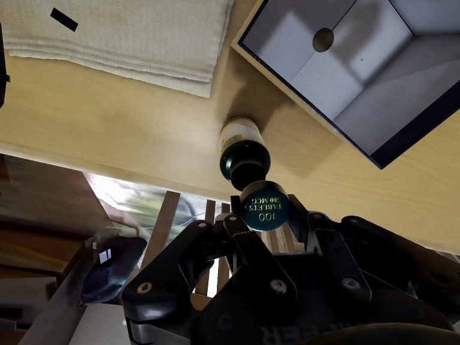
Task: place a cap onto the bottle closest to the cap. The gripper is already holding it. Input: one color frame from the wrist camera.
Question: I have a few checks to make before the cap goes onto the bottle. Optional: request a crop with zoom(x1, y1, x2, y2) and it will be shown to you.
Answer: zoom(200, 130, 310, 240)
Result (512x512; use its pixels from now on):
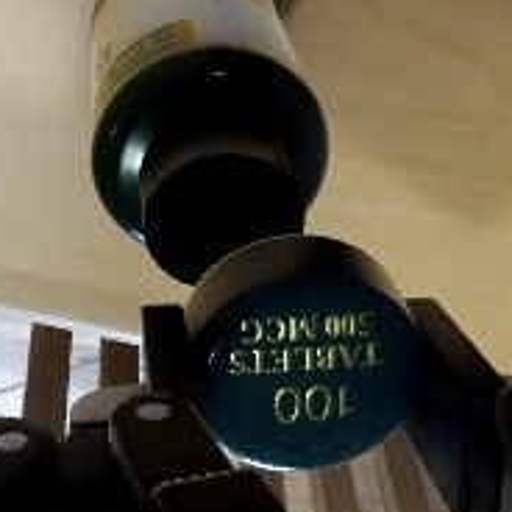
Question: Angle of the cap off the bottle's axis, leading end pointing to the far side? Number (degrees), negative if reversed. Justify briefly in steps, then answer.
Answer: If it were straight, the cap would be seen about 41° from end-on
It's seen about 37° from end-on
Its back end leans 41 - 37 = 4° to the near side, so its leading end points to the far side
Final answer: 4
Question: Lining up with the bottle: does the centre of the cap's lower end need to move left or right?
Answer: left
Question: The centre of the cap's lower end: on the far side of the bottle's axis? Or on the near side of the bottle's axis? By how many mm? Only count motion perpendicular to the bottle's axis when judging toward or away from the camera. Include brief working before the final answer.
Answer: Leading end at x=291, y=329, bottle at x=224, y=224
Gap along the axis ≈ 20.4 mm
Pushed straight on, it lands at x=273, y=261
Its miss has a component of 47.2 px to the far side
Scale that way ≈ 4.27 px/mm
Offset = 47.2 / 4.27 = 11.1 mm
Final answer: far side, 11.1 mm
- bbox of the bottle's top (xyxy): [143, 153, 306, 289]
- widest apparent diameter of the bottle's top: 163 px
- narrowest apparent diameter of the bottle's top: 135 px
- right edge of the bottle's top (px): x=305, y=205
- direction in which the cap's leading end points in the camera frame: [0.00, -0.46, 0.89]
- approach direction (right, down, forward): [-0.04, -0.52, 0.85]
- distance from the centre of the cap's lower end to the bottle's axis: 13.3 mm
